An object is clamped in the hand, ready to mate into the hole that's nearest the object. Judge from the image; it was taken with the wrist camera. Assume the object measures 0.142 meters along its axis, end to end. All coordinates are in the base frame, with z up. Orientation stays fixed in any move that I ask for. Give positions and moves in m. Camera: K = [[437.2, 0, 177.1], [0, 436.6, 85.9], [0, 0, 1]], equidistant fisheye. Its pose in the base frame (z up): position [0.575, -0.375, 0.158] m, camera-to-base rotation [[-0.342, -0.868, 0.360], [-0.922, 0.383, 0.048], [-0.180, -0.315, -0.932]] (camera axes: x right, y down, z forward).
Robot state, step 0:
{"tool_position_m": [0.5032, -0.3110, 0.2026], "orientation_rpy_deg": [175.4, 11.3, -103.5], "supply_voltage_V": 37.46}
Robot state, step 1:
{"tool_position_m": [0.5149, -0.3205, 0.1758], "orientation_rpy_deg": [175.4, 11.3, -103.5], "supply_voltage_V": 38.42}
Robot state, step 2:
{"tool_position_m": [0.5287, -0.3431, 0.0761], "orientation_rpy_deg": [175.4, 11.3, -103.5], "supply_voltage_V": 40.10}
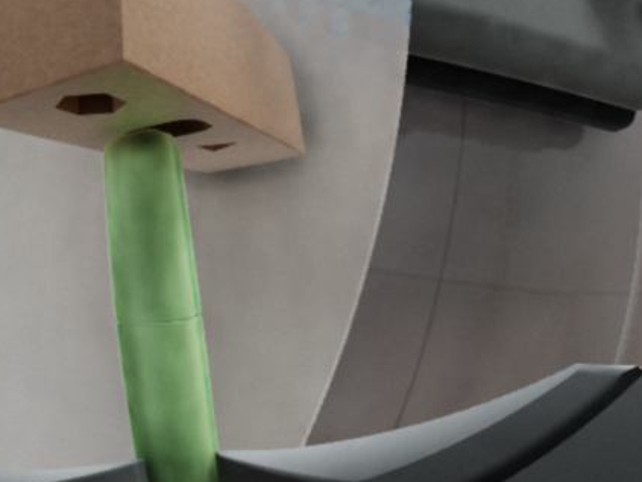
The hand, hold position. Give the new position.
[0.5287, -0.3431, 0.0761]

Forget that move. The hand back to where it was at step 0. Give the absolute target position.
[0.5032, -0.3110, 0.2026]
